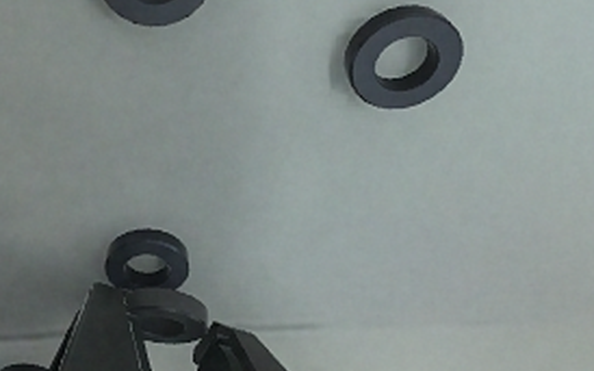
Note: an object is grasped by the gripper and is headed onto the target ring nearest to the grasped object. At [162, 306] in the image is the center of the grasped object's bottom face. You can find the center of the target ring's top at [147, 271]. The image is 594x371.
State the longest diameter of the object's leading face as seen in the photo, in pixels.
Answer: 91 px
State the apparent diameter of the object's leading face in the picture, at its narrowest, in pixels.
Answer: 36 px
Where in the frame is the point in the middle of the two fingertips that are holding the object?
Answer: [157, 308]
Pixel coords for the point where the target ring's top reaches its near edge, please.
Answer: [146, 241]
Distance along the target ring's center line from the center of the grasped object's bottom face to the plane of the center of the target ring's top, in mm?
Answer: 5 mm
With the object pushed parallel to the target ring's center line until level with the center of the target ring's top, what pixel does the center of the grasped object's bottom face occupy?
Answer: [162, 271]
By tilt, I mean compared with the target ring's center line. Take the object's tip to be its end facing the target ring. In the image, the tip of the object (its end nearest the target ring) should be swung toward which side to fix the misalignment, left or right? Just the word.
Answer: left
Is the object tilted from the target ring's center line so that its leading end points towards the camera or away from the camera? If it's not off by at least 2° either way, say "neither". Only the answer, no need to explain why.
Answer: towards
